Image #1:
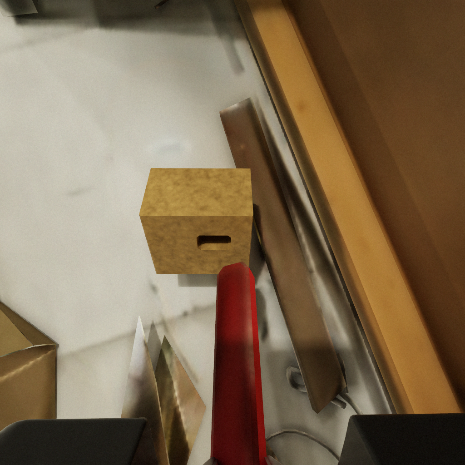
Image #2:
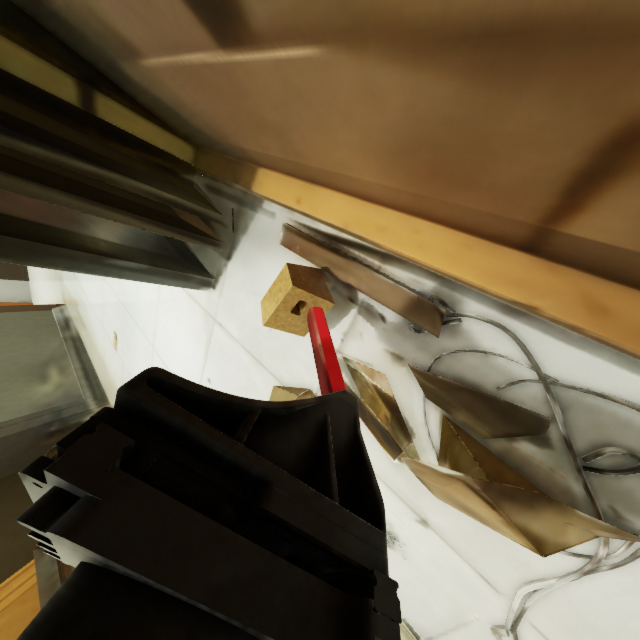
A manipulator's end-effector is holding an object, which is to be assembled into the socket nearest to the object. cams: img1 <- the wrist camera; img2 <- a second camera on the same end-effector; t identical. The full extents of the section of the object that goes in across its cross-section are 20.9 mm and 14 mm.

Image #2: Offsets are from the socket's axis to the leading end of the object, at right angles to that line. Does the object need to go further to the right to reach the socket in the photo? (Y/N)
N
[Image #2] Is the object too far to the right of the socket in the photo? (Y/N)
Y
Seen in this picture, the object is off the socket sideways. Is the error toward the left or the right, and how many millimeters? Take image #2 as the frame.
Toward the right, 14 mm
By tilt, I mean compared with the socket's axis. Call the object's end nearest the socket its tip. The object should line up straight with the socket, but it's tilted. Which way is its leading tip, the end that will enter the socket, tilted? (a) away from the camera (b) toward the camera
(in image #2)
a
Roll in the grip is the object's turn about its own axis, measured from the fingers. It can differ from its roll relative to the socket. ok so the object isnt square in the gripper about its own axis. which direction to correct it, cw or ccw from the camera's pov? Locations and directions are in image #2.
cw
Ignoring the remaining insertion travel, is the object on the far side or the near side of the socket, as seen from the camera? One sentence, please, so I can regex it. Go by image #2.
It is on the near side.
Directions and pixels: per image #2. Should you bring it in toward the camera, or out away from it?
Out away from it
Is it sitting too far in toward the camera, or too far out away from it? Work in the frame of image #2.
Too far in toward the camera
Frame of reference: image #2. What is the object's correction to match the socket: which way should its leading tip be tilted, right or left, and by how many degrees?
Left, 4 degrees
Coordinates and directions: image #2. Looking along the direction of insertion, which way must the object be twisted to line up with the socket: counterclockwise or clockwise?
clockwise
